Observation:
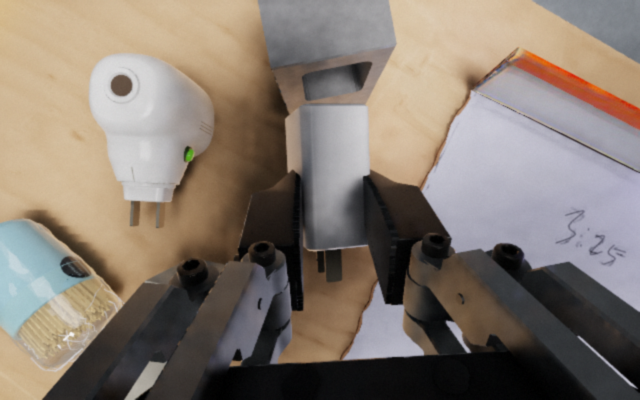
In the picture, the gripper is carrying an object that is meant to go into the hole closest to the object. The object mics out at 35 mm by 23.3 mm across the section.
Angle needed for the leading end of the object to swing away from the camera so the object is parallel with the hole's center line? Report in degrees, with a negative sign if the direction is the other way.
4.3

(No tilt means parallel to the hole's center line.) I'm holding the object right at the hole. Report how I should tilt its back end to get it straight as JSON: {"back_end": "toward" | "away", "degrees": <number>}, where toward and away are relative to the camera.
{"back_end": "toward", "degrees": 4.3}

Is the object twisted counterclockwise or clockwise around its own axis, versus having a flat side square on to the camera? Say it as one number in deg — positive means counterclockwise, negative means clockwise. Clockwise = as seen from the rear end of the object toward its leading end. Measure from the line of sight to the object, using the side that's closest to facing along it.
-15.4

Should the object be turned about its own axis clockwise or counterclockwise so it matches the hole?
counterclockwise

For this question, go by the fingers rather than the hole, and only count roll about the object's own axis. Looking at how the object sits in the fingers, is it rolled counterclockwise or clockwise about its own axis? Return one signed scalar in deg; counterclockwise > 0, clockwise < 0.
-12.8

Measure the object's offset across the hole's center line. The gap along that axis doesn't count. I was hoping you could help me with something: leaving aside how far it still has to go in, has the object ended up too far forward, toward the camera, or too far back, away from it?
forward

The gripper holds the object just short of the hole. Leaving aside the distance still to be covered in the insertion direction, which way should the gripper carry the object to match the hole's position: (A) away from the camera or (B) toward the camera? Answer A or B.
A

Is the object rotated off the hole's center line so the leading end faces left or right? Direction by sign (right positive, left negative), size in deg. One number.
9.0

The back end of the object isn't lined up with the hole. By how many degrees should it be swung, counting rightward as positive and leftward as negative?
+9.0°
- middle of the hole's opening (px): [335, 83]
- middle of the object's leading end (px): [322, 110]
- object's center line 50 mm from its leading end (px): [327, 245]
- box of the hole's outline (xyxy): [301, 59, 374, 101]
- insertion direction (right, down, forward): [-0.19, -0.98, -0.02]
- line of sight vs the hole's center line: 73.7 deg
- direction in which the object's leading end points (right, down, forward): [-0.04, -0.99, -0.11]

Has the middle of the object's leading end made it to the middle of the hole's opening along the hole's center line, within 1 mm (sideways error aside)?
no
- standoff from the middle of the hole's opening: 12.4 mm
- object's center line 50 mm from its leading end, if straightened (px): [348, 245]
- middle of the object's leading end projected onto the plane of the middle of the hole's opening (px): [316, 77]
